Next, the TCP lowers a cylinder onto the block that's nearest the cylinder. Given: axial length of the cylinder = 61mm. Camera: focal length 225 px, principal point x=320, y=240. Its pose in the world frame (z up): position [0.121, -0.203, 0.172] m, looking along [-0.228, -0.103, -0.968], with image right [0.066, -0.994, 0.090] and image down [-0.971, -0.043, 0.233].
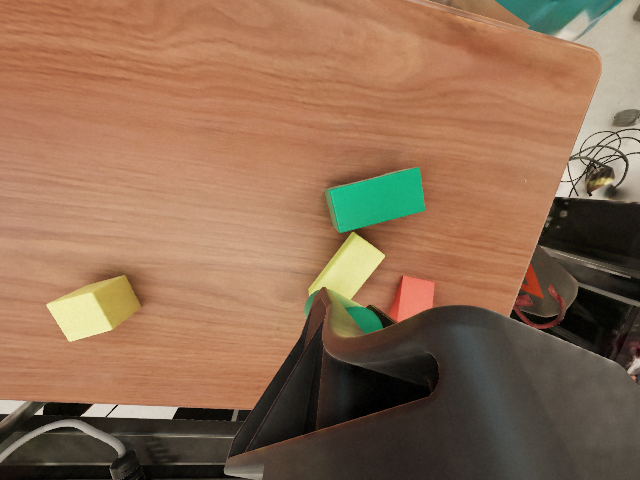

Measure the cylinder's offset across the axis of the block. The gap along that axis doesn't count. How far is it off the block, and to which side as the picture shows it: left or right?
24.1 mm to the left

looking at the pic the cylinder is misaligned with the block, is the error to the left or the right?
to the left

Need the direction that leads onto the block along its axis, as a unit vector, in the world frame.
[0.00, 0.00, -1.00]

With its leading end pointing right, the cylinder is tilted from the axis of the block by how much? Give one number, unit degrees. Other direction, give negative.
-13

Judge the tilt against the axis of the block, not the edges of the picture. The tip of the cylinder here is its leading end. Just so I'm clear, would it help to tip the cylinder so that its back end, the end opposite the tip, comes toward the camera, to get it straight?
No

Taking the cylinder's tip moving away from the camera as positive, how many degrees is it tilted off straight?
12°

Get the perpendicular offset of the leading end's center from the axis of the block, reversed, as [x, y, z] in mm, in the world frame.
[21.5, -17.3, 0.0]

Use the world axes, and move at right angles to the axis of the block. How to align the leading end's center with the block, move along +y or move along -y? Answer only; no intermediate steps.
-y

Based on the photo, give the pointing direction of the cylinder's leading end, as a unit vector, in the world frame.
[-0.28, 0.13, -0.95]

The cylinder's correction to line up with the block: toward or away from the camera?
Toward

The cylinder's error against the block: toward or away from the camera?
Away
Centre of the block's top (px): x=347, y=277
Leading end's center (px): x=323, y=308
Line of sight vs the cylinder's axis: 20 deg
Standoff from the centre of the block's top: 9.4 mm
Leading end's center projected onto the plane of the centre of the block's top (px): x=322, y=302
